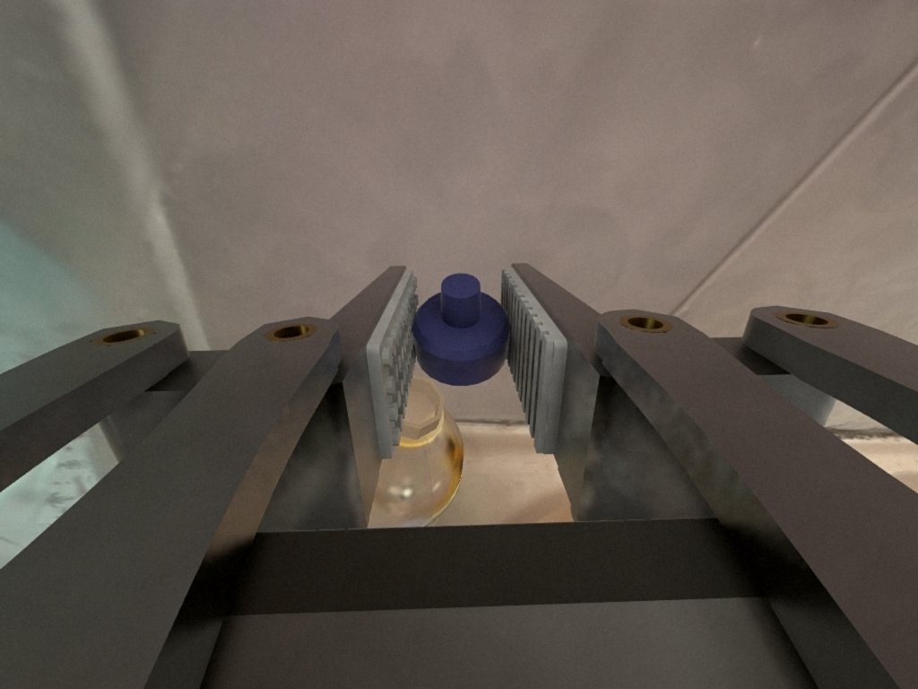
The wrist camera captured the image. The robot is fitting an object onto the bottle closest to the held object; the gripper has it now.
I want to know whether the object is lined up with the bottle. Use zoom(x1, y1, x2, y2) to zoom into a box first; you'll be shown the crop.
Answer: zoom(310, 200, 520, 410)
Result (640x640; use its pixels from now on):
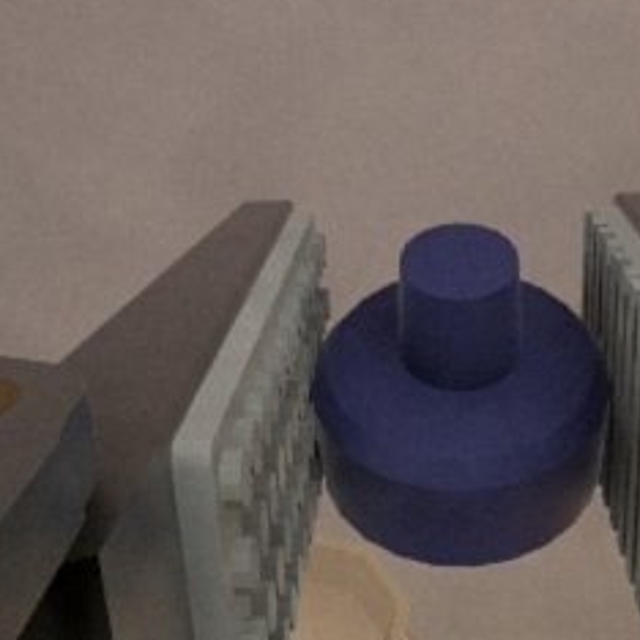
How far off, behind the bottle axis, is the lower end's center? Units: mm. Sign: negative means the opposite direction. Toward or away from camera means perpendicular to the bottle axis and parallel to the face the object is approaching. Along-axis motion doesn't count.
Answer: +5.4
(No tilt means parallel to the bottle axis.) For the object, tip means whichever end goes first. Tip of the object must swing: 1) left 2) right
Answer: 1
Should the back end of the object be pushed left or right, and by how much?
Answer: Right, 15°
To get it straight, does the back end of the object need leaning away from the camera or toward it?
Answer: Away from the camera
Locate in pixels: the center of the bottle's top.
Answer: [318, 609]
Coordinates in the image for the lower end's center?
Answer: [461, 452]
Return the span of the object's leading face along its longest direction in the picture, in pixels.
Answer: 279
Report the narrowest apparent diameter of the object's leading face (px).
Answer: 211
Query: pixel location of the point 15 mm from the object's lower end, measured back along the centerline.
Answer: [460, 329]
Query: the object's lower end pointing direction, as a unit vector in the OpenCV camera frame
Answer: [0.01, 0.66, 0.75]
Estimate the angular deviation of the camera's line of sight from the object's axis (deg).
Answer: 41
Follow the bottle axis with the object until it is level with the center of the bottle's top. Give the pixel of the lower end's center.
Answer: [404, 592]
